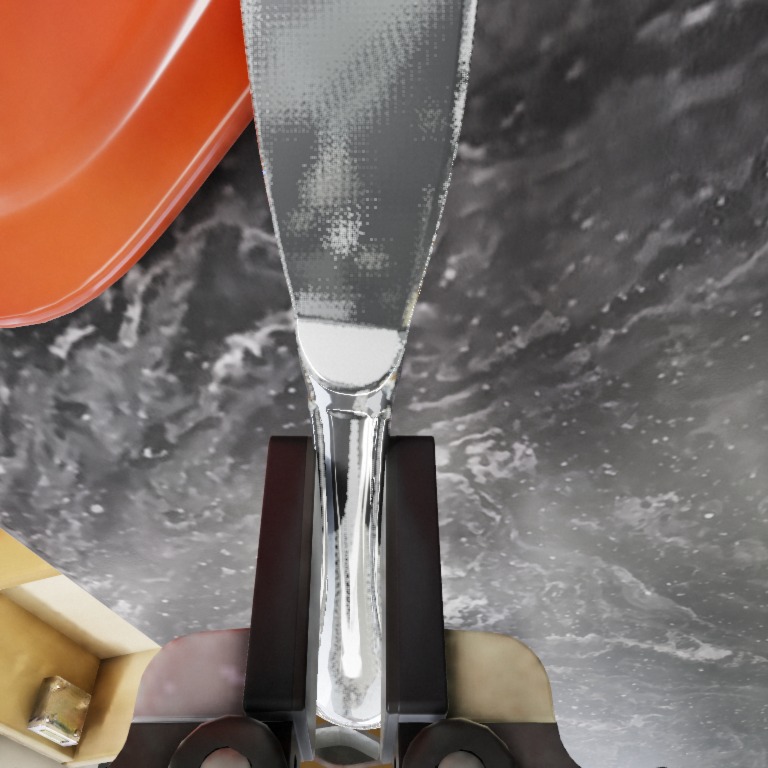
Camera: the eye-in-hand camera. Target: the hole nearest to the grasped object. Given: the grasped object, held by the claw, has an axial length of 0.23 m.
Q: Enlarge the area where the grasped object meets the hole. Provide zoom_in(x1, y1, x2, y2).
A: zoom_in(180, 478, 470, 768)
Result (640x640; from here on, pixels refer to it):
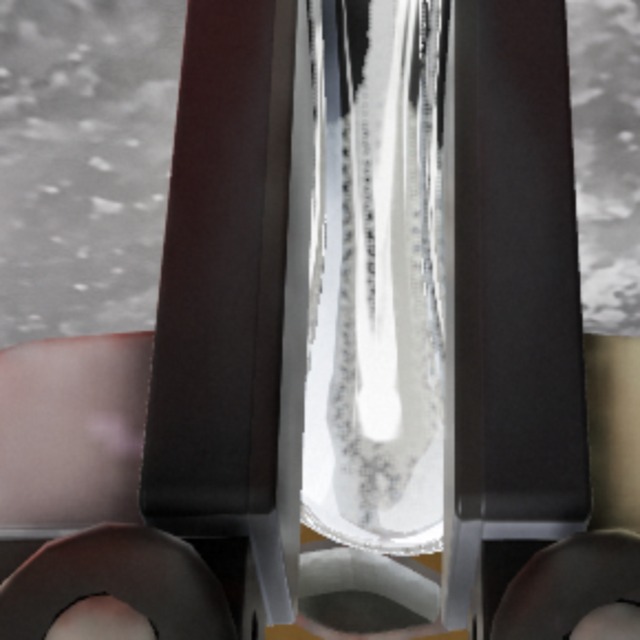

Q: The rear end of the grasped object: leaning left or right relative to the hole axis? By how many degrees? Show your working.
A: Leading end at (379, 536)
50 mm back along its center line: (373, 303)
If it were straight, that would be at (356, 307)
The difference has a component of 17.7 px right
At about 12.12 px/mm, that's 17.7 / 12.12 = 1.5 mm
Its rear end leans asin(1.5 / 50) = 2° that way, so its leading end points left
Answer: 2° right

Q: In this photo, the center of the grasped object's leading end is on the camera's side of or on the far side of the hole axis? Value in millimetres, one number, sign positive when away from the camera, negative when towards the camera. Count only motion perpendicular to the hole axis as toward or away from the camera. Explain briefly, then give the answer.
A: Leading end at (379, 536), hole at (353, 590)
Gap along the axis ≈ 29.2 mm
Pushed straight in, it lands at (388, 630)
Its miss has a component of 45.7 px towards the camera
Scale that way ≈ 8.93 px/mm
Offset = 45.7 / 8.93 = 5.1 mm
Answer: -5.1

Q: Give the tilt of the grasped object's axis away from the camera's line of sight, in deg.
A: 21

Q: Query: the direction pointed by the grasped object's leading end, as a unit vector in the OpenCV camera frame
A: [-0.02, 0.71, 0.70]

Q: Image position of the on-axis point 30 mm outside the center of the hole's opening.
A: (339, 490)

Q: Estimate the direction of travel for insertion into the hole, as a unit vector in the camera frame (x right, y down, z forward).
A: [0.01, 0.71, 0.71]
